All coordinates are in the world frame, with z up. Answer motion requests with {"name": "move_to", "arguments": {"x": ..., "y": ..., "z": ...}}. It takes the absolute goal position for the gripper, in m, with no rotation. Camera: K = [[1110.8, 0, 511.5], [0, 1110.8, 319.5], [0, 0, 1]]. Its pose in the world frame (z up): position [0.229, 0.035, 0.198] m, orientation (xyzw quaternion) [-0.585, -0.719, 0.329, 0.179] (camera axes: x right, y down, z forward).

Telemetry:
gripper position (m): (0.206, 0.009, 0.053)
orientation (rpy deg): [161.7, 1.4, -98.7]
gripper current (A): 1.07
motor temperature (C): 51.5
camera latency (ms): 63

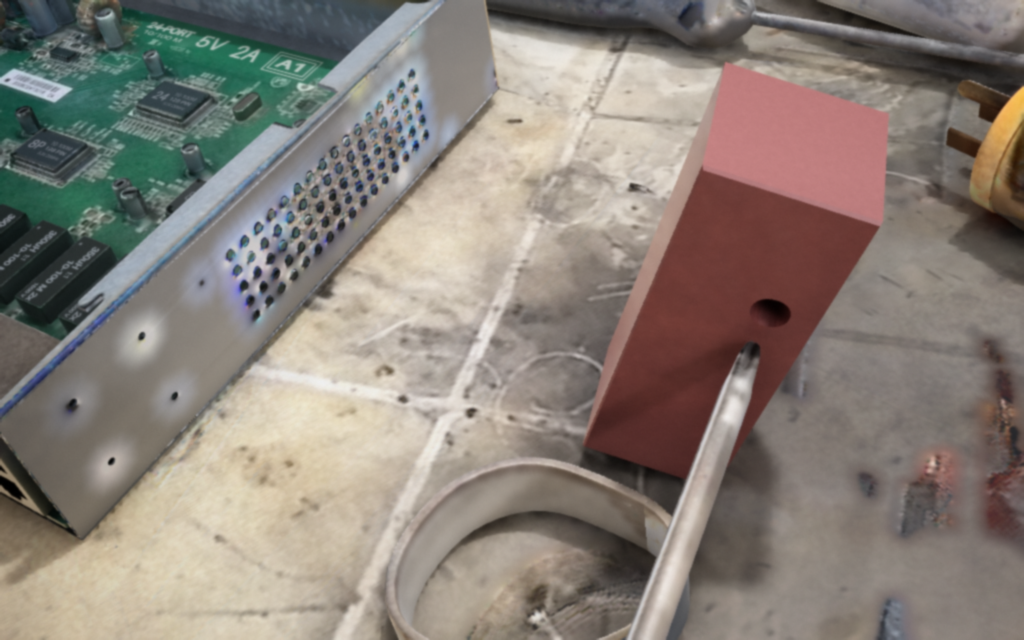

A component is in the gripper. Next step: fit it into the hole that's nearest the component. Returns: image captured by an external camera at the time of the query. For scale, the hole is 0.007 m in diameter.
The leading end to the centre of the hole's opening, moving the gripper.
{"name": "move_to", "arguments": {"x": 0.205, "y": 0.011, "z": 0.060}}
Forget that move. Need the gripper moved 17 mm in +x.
{"name": "move_to", "arguments": {"x": 0.223, "y": 0.009, "z": 0.053}}
